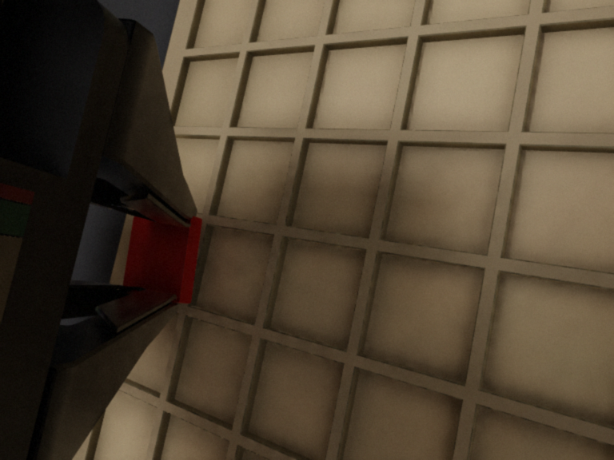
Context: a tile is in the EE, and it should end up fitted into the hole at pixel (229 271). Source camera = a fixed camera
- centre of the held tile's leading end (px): (167, 258)
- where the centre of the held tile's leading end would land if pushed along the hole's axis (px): (189, 263)
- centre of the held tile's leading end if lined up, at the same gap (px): (207, 267)
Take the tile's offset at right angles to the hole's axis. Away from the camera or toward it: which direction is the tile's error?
Away from the camera.
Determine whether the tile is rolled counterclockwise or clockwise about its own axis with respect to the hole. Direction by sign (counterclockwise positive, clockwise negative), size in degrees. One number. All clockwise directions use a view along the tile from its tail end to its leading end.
7
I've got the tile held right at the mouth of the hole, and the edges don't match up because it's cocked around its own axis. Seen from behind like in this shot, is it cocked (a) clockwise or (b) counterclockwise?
b
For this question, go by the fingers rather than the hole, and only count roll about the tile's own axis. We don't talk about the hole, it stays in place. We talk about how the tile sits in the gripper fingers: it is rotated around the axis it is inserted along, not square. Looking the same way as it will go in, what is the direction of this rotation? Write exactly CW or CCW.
CCW
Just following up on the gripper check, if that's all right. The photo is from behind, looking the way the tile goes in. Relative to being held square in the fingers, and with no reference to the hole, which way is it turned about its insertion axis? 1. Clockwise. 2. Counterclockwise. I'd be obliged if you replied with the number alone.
2
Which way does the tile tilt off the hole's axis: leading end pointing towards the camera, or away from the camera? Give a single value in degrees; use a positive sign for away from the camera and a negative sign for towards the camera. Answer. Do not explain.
-1
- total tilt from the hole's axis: 1 degree
